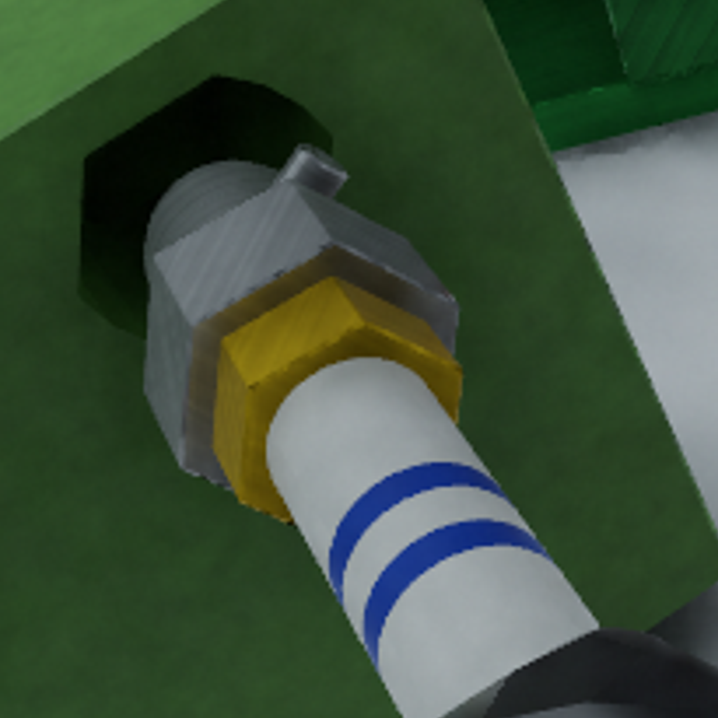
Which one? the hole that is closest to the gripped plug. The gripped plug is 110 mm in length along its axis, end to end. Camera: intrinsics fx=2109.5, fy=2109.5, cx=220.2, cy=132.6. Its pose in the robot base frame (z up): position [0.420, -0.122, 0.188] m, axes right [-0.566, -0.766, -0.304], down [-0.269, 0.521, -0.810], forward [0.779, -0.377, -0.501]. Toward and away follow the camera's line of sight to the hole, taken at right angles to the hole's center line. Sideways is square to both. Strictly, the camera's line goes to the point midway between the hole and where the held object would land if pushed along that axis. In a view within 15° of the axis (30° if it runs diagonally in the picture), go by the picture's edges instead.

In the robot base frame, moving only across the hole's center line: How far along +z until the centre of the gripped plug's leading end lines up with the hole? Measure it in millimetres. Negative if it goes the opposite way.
0.2
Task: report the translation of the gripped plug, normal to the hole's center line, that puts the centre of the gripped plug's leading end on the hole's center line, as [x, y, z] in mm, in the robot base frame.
[0.1, 0.3, 0.2]
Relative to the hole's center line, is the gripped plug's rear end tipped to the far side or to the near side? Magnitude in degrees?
4° to the near side
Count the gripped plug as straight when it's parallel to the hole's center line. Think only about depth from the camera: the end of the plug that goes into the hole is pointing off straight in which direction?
Away from the camera
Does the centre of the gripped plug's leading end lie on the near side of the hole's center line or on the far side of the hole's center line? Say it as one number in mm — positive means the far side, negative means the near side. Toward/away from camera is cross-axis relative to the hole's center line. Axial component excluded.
0.3
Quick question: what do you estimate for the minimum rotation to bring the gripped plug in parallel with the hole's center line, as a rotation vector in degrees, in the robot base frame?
[-1, -2, 5]
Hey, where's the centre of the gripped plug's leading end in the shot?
(222, 231)
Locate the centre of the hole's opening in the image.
(206, 215)
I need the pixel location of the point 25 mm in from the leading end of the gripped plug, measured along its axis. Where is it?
(309, 368)
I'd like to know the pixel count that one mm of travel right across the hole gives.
11.0
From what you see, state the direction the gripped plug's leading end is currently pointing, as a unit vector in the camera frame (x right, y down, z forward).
[-0.27, -0.39, 0.88]
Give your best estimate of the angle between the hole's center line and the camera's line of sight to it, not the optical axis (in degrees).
33
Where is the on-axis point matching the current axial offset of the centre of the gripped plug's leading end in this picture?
(219, 231)
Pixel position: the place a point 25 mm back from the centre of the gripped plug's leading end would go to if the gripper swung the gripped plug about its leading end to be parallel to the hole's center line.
(335, 366)
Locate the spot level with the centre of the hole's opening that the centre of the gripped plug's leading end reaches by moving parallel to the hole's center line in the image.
(210, 216)
